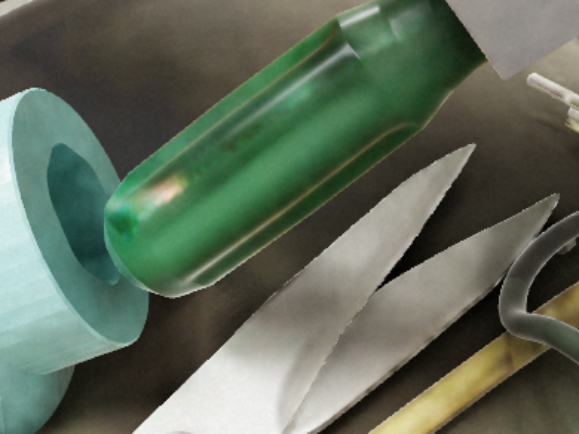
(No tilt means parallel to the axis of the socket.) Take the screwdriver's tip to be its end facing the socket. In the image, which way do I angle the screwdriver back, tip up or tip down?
Tip up
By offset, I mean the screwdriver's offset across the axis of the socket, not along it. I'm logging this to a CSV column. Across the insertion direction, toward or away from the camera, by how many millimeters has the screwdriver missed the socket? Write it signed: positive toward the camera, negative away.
1.8
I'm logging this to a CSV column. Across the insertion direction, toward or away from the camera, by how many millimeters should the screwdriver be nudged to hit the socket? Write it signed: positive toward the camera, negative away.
-1.8
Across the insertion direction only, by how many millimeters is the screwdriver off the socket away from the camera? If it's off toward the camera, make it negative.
-1.8 mm
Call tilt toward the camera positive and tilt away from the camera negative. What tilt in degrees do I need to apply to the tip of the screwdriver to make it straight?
+9°
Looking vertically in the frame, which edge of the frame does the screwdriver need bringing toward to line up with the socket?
The top edge
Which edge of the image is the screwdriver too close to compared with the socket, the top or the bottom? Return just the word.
bottom
